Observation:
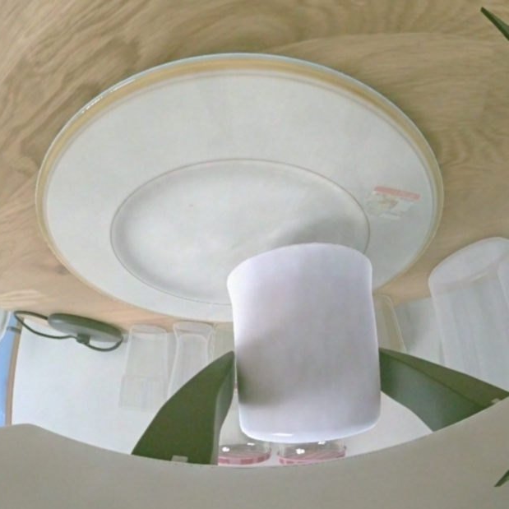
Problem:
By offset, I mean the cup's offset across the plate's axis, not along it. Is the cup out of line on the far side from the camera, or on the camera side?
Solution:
On the camera side, 12.6 mm.
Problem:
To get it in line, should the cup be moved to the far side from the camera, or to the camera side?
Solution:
To the far side from the camera, 12.6 mm.
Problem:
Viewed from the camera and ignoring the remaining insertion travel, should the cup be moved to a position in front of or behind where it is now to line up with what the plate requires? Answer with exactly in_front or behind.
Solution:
behind
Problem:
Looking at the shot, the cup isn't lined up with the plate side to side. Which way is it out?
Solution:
Right
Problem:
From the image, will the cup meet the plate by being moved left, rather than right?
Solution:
Yes
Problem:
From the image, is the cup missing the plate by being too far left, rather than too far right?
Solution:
No
